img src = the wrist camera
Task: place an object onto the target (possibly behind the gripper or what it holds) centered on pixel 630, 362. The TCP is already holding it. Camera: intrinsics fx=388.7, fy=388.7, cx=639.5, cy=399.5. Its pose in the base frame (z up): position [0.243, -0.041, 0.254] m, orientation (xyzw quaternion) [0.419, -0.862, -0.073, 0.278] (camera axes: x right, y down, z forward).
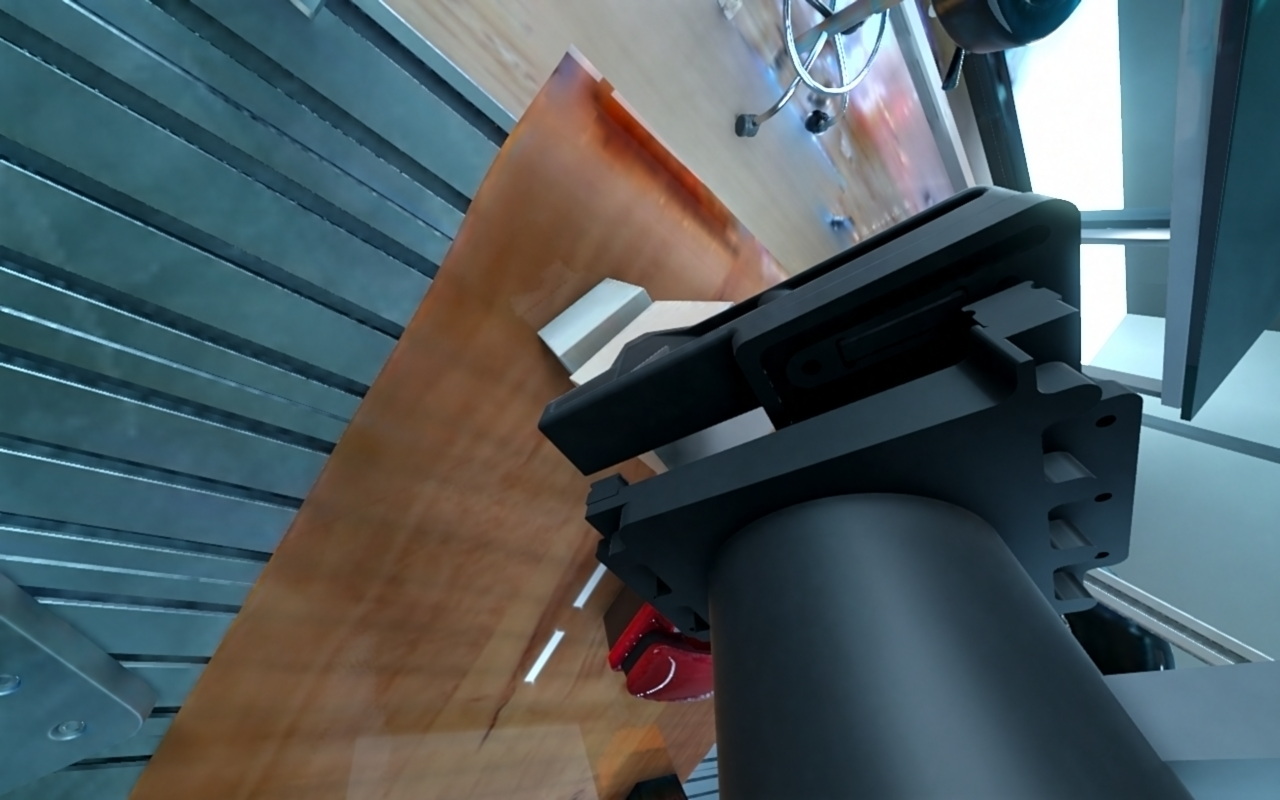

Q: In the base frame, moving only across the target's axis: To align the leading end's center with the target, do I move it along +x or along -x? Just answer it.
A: +x
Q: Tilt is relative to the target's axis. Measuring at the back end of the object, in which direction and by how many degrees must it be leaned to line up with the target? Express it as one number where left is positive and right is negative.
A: +2°
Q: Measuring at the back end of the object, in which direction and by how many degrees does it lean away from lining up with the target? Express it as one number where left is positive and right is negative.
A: -2°
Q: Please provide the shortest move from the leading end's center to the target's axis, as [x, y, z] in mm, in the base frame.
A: [2.7, -2.8, 0.0]
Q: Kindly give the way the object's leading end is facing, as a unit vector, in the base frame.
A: [-0.09, 0.10, -0.99]
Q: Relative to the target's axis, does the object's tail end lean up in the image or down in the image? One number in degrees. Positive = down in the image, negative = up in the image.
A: -8
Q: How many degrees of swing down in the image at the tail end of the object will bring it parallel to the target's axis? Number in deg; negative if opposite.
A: +8
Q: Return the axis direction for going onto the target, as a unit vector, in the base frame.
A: [0.00, 0.00, -1.00]
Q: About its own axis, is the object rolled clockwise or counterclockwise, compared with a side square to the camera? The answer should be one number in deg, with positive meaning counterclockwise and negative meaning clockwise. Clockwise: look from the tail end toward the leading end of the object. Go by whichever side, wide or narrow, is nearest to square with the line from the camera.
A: -28
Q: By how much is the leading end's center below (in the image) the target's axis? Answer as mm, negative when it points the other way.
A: +4
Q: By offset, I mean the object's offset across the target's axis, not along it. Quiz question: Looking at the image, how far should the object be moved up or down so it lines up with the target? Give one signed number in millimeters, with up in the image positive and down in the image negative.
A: +4 mm
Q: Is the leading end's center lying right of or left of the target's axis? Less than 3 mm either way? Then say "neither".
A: neither
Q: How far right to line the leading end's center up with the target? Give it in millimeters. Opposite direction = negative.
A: +1
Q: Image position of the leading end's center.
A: (645, 381)
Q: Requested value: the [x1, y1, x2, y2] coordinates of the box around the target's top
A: [557, 287, 691, 429]
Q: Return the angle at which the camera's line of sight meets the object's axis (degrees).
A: 29
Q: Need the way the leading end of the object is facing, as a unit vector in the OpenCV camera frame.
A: [-0.44, -0.23, 0.87]
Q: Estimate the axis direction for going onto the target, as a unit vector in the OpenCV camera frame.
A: [-0.42, -0.36, 0.84]
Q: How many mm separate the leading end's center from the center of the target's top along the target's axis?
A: 22 mm
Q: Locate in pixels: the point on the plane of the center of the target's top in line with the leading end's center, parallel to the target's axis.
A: (628, 369)
